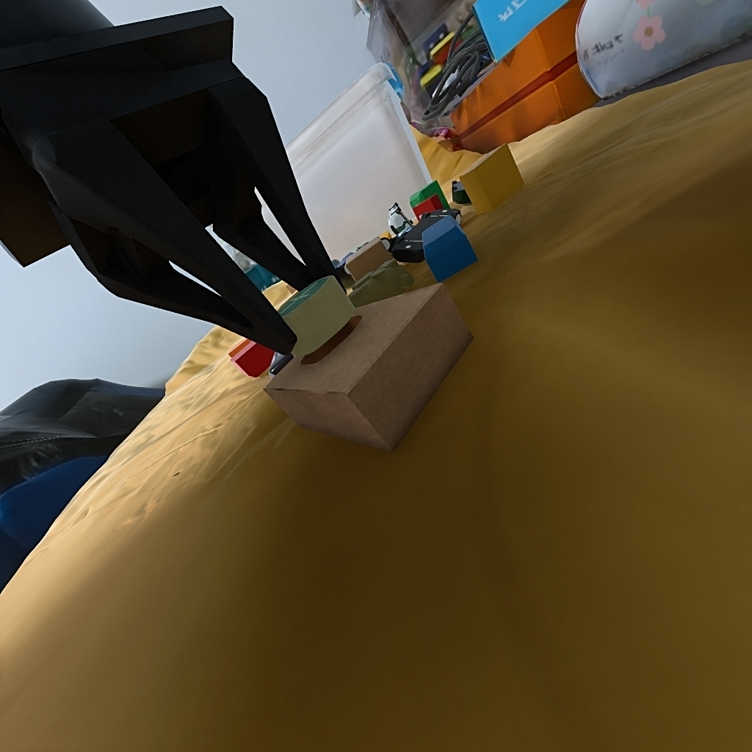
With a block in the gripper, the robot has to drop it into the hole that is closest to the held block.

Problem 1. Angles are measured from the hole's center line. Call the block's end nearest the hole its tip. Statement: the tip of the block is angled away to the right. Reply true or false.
false
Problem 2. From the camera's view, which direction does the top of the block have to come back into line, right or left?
Left
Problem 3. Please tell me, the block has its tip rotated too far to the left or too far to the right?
Too far to the left.
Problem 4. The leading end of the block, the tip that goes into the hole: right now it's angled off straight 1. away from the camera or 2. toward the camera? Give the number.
1
